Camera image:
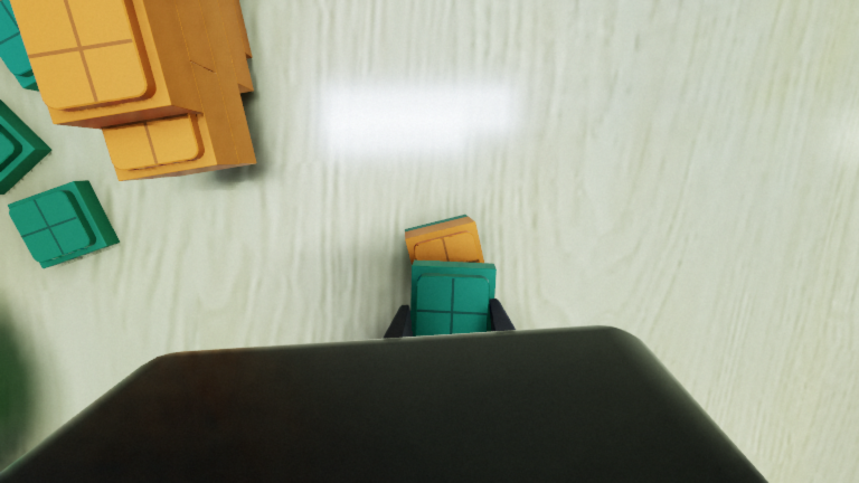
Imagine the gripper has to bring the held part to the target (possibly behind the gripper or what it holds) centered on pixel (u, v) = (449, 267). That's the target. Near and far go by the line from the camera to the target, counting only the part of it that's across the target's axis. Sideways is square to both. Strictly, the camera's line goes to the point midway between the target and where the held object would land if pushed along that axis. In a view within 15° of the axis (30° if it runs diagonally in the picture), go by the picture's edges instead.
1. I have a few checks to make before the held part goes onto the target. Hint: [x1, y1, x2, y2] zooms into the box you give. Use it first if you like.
[340, 180, 540, 380]
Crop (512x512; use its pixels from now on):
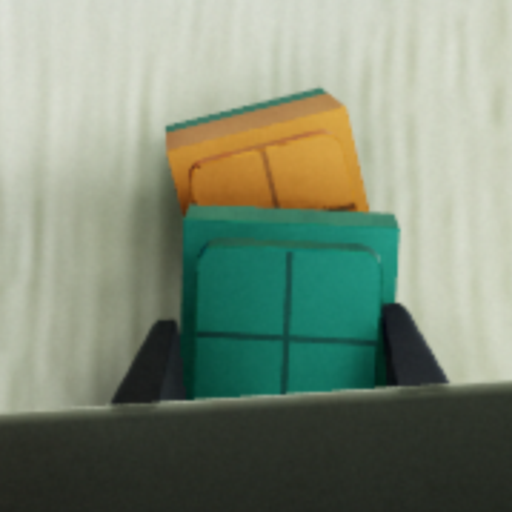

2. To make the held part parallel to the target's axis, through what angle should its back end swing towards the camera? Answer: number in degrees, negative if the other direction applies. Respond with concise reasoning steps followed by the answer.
If it were straight, the held part would be seen about 20° from end-on
It's seen about 18° from end-on
Its back end leans 20 - 18 = 2° closer to the camera, so its leading end points farther from the camera
So: -2

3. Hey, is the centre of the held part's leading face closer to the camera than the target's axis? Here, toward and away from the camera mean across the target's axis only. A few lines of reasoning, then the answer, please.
Leading end at (287, 307), target at (280, 224)
Gap along the axis ≈ 15.0 mm
Pushed straight on, it lands at (277, 279)
Its miss has a component of 49.4 px farther from the camera
Scale that way ≈ 5.68 px/mm
Offset = 49.4 / 5.68 = 8.7 mm
So: no

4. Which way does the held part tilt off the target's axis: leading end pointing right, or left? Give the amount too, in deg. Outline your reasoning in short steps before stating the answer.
Leading end at (287, 307)
10 mm back along its center line: (286, 328)
If it were straight, that would be at (295, 328)
The difference has a component of 7.8 px left
At about 6.78 px/mm, that's 7.8 / 6.78 = 1.2 mm
Its back end leans asin(1.2 / 10) = 7° that way, so its leading end points right
So: right, 7 degrees

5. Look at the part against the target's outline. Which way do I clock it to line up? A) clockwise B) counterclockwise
B

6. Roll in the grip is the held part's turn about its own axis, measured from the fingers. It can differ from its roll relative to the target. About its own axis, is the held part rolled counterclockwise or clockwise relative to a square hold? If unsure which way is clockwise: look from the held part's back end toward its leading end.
clockwise

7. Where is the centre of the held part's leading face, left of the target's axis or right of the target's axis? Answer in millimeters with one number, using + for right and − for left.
-4.1

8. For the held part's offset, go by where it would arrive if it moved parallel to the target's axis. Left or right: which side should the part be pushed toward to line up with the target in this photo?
right

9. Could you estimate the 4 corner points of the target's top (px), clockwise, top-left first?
(184, 167), (341, 128), (374, 279), (221, 317)

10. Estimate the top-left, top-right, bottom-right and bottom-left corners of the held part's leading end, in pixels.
(189, 204), (394, 213), (383, 408), (184, 397)

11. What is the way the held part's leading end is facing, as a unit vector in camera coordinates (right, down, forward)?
[0.06, -0.18, 0.98]

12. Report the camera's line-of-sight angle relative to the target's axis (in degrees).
15 degrees
